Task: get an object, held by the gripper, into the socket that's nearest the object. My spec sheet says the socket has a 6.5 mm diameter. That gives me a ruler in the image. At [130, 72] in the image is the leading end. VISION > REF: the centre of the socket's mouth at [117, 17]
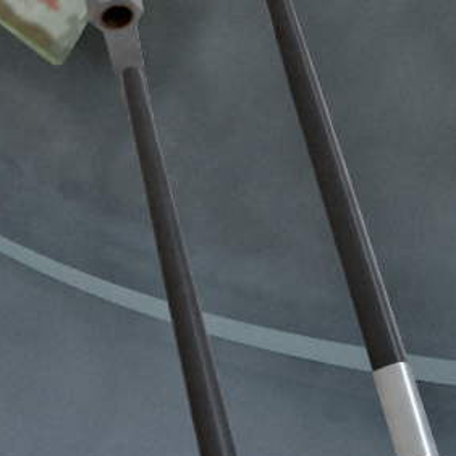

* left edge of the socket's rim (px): [102, 20]
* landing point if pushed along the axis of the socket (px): [117, 16]

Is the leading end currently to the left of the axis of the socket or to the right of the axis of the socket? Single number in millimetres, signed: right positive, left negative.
+0.1
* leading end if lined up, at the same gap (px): [130, 73]
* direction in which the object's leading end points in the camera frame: [-0.21, -0.84, 0.51]

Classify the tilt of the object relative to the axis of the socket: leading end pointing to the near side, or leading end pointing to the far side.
far side
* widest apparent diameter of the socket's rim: 30 px
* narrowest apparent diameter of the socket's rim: 22 px
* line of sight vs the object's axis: 40 deg
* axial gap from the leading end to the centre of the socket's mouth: 14.8 mm
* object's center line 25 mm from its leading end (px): [149, 157]
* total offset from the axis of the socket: 0.3 mm
